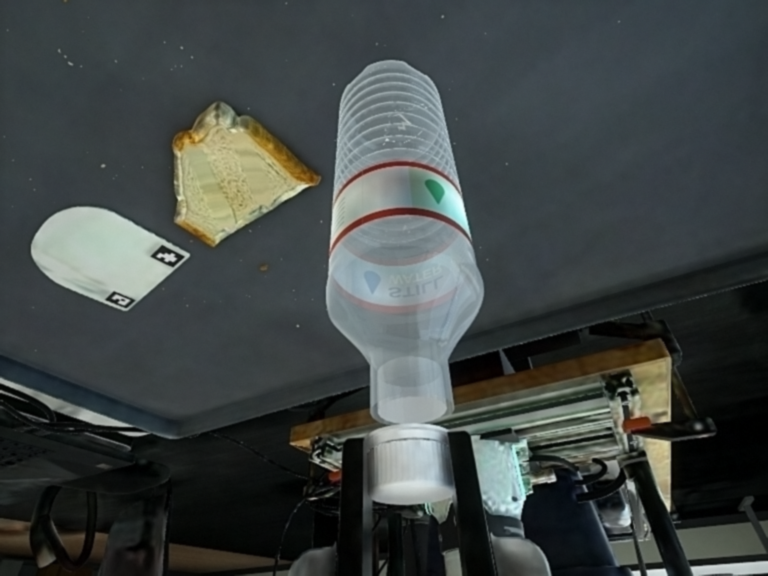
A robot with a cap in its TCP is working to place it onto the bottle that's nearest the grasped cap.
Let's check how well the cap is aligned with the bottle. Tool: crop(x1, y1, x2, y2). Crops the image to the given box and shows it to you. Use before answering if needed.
crop(350, 370, 500, 520)
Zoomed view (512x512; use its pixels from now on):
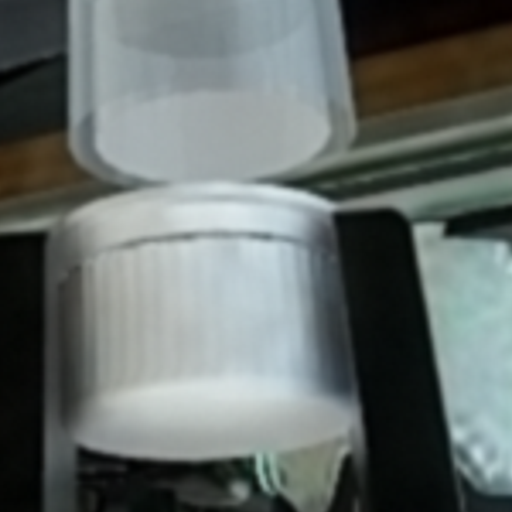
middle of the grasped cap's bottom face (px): [198, 231]
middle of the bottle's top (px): [212, 140]
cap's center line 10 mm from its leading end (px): [206, 348]
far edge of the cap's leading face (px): [202, 278]
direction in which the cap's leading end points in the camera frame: [-0.03, -0.79, 0.61]

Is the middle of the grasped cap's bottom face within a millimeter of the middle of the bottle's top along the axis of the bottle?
no
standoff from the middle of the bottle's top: 8 mm
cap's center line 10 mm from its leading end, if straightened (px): [206, 348]
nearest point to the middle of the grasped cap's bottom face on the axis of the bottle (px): [218, 230]
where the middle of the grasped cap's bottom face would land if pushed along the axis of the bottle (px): [192, 142]

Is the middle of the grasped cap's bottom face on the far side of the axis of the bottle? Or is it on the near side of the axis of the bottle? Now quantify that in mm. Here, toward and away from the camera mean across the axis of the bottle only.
0 mm

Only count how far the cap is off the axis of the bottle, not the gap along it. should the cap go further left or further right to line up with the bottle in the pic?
further right

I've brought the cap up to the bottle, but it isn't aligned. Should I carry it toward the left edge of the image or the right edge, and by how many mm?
The right edge, 2 mm
